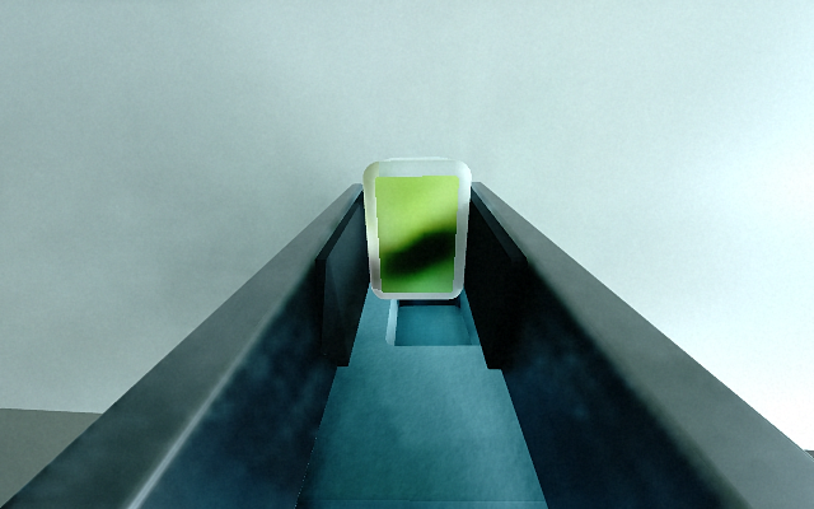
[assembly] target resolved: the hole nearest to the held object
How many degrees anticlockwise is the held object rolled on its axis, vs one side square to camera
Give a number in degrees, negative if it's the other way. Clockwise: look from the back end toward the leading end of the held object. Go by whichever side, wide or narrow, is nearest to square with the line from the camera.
0
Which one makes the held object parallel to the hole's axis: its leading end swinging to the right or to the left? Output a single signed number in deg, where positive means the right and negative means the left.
0
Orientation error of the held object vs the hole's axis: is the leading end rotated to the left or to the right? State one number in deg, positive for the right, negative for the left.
0
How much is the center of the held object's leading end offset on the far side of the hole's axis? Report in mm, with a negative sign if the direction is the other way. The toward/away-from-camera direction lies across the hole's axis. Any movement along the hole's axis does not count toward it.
5.8
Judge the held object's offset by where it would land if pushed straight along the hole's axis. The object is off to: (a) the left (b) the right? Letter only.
a
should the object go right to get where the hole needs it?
yes
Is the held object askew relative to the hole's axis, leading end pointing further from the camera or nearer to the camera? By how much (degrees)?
further, 1°
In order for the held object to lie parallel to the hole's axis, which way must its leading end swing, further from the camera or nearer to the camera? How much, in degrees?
nearer, 1°
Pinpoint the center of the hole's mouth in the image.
(433, 293)
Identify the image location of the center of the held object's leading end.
(416, 265)
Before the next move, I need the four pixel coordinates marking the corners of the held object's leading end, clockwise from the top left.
(390, 243), (441, 243), (459, 302), (375, 302)
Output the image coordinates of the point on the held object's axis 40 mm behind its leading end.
(415, 168)
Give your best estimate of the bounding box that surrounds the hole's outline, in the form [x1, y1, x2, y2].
[384, 263, 500, 346]
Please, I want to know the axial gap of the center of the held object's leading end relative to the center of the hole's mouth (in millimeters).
10.3 mm
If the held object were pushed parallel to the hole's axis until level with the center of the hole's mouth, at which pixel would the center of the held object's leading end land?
(416, 287)
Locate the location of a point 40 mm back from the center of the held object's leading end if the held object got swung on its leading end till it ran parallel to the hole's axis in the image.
(415, 168)
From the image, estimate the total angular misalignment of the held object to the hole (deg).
1°
